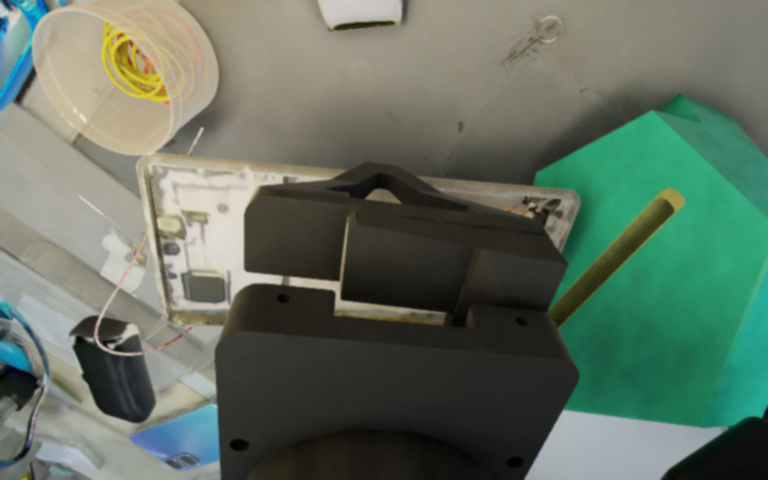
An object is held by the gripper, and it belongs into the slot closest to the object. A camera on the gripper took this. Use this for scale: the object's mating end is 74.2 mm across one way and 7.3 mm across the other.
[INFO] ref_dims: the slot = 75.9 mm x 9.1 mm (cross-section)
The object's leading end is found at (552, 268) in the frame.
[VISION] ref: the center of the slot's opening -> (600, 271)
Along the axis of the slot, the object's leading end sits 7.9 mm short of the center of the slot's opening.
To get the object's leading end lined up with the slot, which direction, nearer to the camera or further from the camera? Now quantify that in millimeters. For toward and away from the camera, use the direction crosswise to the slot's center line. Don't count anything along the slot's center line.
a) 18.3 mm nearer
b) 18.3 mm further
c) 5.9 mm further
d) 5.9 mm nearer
a
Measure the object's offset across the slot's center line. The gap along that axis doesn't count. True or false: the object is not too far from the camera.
False
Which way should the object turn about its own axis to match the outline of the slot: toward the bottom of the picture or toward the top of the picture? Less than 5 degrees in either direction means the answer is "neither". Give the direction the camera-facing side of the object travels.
Down
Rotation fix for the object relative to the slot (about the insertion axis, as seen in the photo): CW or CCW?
CW
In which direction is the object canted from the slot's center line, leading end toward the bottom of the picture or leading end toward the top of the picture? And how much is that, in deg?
Up, 2 degrees
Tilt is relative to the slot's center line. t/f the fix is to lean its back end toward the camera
true
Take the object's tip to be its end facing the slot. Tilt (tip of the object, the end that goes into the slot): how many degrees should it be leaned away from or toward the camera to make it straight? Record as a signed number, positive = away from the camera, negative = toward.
13°
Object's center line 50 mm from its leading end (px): (440, 262)
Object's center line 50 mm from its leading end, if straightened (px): (451, 259)
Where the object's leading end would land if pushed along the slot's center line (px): (566, 269)
